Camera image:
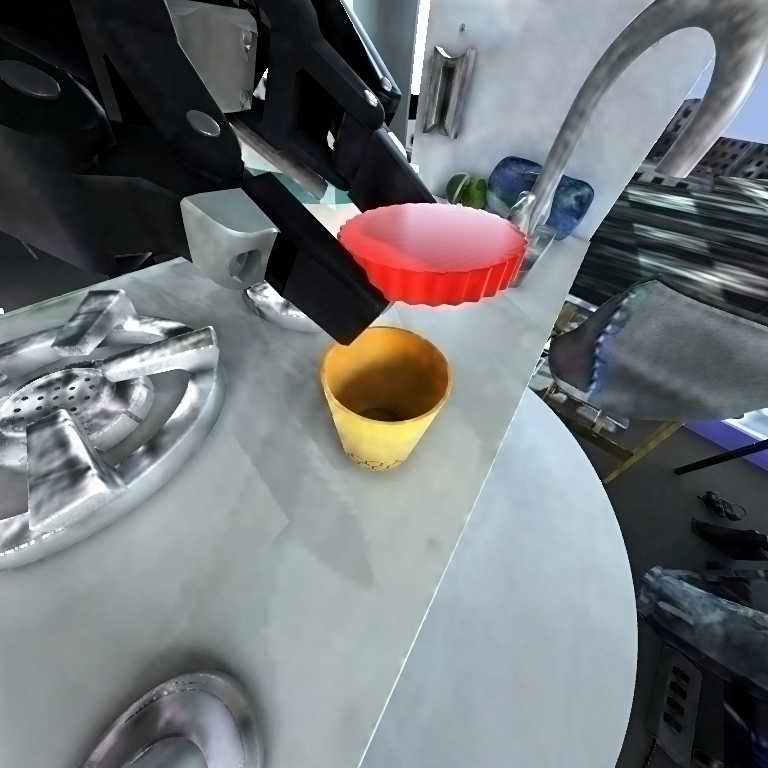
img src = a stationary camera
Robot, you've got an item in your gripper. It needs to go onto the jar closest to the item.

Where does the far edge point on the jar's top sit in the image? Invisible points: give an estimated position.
[395, 325]

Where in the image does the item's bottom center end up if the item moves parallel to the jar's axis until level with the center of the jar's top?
[410, 335]

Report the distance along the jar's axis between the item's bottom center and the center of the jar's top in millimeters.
29.3 mm

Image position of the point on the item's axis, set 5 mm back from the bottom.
[428, 240]

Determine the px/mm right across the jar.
2.9

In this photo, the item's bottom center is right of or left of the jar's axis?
Right

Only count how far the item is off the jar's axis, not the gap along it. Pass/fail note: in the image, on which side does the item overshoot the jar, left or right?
Right

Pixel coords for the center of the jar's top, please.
[387, 367]

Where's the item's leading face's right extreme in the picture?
[515, 264]

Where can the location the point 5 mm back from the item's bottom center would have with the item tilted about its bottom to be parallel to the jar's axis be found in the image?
[429, 240]

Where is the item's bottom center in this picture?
[426, 259]

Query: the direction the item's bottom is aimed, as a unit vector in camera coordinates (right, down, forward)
[0.01, 0.64, 0.77]

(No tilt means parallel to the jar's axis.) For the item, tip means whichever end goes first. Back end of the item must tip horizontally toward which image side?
Right

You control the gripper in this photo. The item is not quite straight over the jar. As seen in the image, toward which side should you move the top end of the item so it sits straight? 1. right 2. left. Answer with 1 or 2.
1

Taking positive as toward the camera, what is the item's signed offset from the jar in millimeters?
-18.3 mm

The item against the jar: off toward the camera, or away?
away
